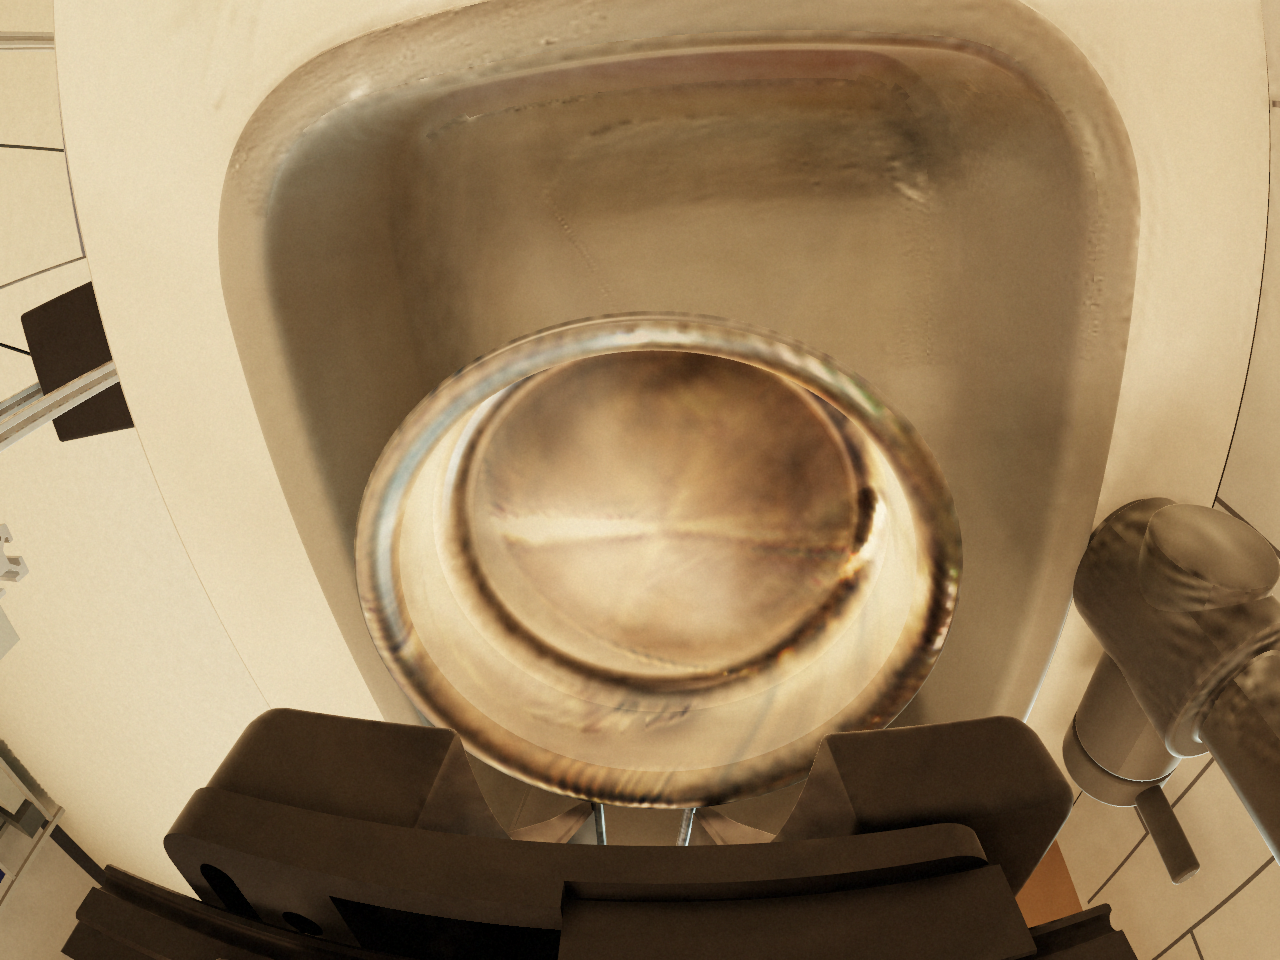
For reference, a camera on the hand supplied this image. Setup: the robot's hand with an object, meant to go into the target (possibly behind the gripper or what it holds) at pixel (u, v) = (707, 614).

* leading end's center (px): (659, 532)
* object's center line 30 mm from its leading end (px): (650, 633)
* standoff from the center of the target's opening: 0.6 mm
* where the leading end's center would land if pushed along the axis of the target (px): (659, 530)
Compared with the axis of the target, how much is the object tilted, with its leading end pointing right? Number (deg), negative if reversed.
0.7
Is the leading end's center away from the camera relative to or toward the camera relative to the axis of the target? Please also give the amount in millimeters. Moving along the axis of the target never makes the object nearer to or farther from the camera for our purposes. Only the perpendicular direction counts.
toward, 21.4 mm
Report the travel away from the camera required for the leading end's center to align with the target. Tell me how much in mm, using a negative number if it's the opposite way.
21.4
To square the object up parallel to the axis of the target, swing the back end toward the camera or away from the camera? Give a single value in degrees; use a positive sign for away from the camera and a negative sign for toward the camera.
0.5
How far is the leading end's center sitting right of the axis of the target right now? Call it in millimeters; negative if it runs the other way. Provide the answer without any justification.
-9.7
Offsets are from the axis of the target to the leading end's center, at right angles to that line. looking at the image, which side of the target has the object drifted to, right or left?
left
